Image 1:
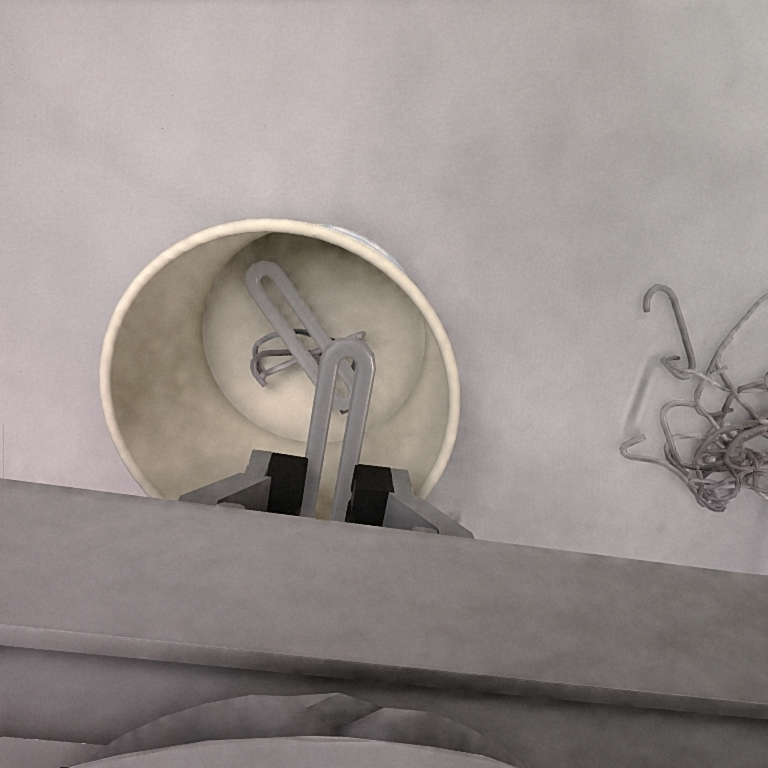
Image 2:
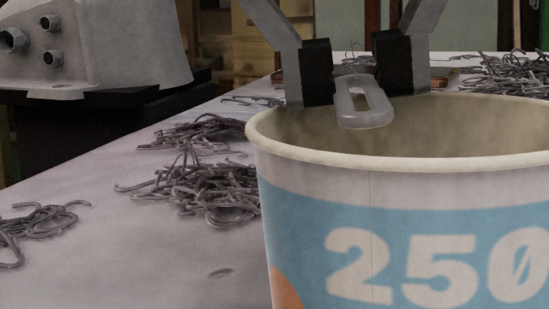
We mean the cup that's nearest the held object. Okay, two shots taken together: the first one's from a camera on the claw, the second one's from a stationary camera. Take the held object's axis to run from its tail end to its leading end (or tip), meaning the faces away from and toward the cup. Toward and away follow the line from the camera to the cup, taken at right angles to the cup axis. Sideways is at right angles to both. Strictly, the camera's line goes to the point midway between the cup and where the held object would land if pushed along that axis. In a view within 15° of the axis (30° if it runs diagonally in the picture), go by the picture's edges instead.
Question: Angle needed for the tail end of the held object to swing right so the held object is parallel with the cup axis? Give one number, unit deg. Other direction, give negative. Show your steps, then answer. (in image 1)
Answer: Leading end at [333, 445]
10 mm back along its center line: [333, 461]
If it were straight, that would be at [329, 462]
The difference has a component of 3.4 px right
At about 4.02 px/mm, that's 3.4 / 4.02 = 0.8 mm
Its tail end leans asin(0.8 / 10) = 5° that way, so its leading end points left
So: -5
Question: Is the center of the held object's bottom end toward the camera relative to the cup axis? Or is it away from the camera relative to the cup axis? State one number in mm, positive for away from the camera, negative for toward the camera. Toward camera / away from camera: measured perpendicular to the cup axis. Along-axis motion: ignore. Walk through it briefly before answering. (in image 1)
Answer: Image 1: leading end at [333, 445], cup at [278, 406]
Image 2: leading end at [359, 104], cup at [422, 118]
Let g be the gap along the axis, d the offset away from image 1's camera, and s the offset to the right in image 1
s ≈ 17.3 mm
In image 1 it looks 2.3 mm out along the axis: 0.42 g + 0.9 d - 0.11 s = 2.3
In image 2 it looks 3.7 mm out along the axis: 0.98 g + 0.19 d + 0.01 s = 3.7
Solving: g = 3.0 mm, d = 3.3 mm
So: 3.3
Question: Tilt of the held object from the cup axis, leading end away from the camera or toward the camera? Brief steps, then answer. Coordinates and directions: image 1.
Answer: Leading end at [333, 445]
10 mm back along its center line: [333, 461]
If it were straight, that would be at [329, 462]
The difference has a component of 1.8 px toward the camera
At about 3.61 px/mm, that's 1.8 / 3.61 = 0.5 mm
Its tail end leans asin(0.5 / 10) = 3° that way, so its leading end points away from the camera
So: Away
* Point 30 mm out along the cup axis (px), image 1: [251, 457]
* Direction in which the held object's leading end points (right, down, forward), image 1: [-0.06, -0.32, 0.95]
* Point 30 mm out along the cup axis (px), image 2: [423, 5]
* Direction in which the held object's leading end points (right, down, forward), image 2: [0.12, 0.96, 0.25]
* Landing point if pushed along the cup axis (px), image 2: [359, 115]
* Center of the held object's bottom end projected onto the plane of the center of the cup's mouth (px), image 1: [335, 440]
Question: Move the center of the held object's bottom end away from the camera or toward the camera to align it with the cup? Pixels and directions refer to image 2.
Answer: Toward
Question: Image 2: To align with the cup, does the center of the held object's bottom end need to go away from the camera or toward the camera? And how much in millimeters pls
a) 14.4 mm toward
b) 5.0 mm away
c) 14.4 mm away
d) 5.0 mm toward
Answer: d
